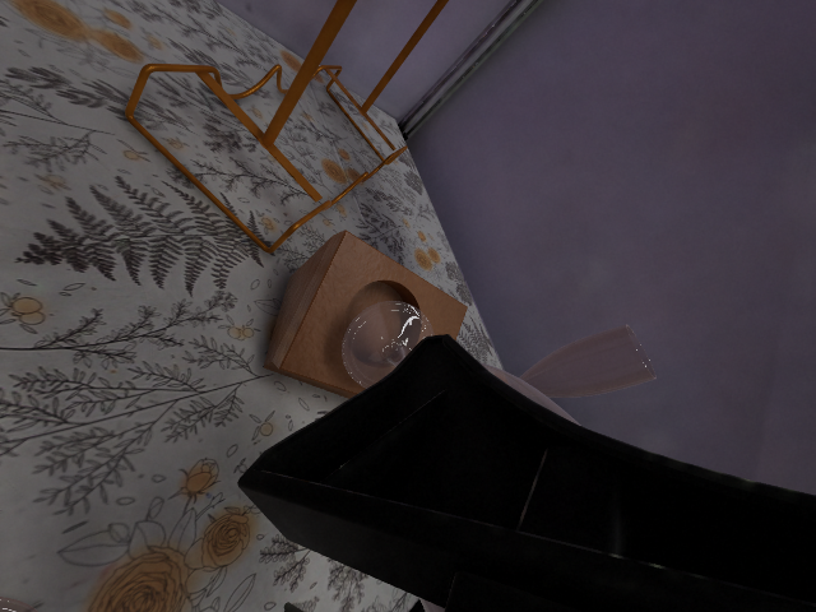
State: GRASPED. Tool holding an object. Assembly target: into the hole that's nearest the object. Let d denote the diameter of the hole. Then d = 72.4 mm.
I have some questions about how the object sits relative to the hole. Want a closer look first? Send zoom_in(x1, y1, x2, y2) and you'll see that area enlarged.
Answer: zoom_in(250, 240, 490, 480)
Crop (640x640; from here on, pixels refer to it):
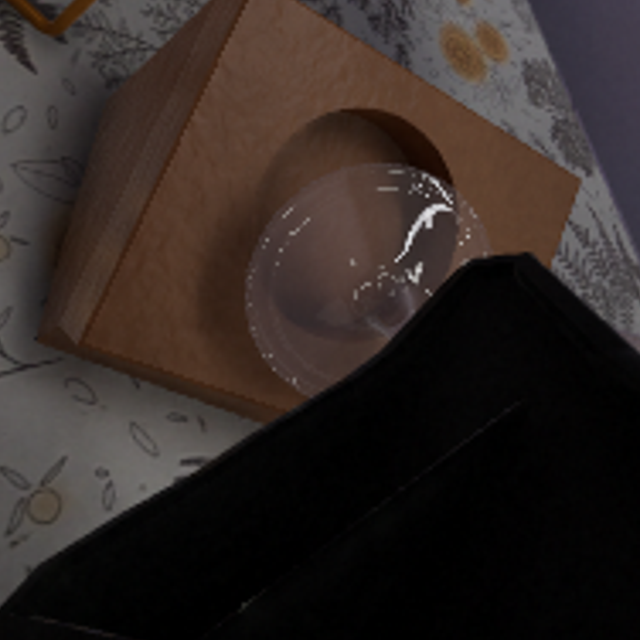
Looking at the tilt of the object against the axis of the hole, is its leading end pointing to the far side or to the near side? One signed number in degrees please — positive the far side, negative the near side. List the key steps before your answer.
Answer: Leading end at (373, 286)
20 mm back along its center line: (392, 312)
If it were straight, that would be at (411, 297)
The difference has a component of 13.4 px to the near side
At about 3.31 px/mm, that's 13.4 / 3.31 = 4.0 mm
Its back end leans asin(4.0 / 20) = 12° that way, so its leading end points to the far side
=> 12
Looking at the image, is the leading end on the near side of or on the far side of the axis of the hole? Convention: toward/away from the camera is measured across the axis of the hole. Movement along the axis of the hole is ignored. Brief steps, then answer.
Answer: Leading end at (373, 286), hole at (362, 225)
Gap along the axis ≈ 26.5 mm
Pushed straight in, it lands at (330, 273)
Its miss has a component of 19.4 px to the near side
Scale that way ≈ 2.9 px/mm
Offset = 19.4 / 2.9 = 6.7 mm
=> Near side
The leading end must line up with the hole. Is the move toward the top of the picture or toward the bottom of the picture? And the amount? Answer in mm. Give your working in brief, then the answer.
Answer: Leading end at (373, 286), hole at (362, 225)
Gap along the axis ≈ 26.5 mm
Pushed straight in, it lands at (330, 273)
Its miss has a component of 54.5 px toward the bottom of the picture
Scale that way ≈ 3.29 px/mm
Offset = 54.5 / 3.29 = 16.6 mm
=> Up, 16.6 mm
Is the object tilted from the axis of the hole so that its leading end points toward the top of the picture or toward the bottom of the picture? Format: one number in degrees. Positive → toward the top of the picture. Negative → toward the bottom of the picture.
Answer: 14
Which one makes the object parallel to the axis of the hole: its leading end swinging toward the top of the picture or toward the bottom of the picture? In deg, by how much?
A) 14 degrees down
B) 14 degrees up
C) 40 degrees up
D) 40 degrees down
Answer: A
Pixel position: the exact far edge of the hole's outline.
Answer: (455, 248)
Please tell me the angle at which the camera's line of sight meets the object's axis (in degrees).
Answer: 24 degrees
